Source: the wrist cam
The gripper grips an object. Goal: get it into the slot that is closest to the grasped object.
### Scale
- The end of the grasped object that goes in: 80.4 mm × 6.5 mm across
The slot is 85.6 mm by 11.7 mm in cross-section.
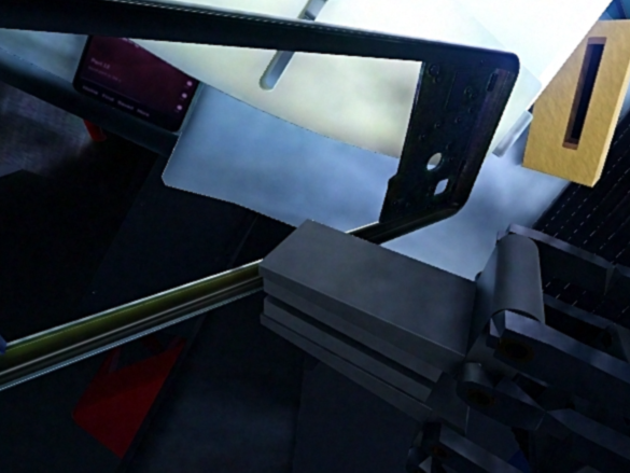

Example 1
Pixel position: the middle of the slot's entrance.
(582, 96)
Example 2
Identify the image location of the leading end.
(485, 142)
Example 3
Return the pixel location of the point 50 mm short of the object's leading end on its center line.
(399, 157)
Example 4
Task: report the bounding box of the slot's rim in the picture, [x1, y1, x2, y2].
[563, 43, 604, 144]
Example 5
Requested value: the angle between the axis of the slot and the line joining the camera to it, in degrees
14°
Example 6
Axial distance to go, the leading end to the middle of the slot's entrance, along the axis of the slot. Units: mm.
Can't tell exactly from nearly end-on: about 166 to 197 mm. A look from the side would help.
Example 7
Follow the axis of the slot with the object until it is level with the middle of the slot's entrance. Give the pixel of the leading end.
(586, 100)
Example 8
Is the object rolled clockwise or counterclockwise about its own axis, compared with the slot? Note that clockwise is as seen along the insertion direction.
Clockwise
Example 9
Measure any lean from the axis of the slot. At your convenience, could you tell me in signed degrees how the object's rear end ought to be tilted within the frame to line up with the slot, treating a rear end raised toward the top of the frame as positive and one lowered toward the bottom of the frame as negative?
-4°
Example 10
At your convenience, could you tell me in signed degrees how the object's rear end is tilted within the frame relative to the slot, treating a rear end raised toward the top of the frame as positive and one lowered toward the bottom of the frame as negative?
+4°
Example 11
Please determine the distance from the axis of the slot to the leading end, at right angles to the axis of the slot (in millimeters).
5 mm
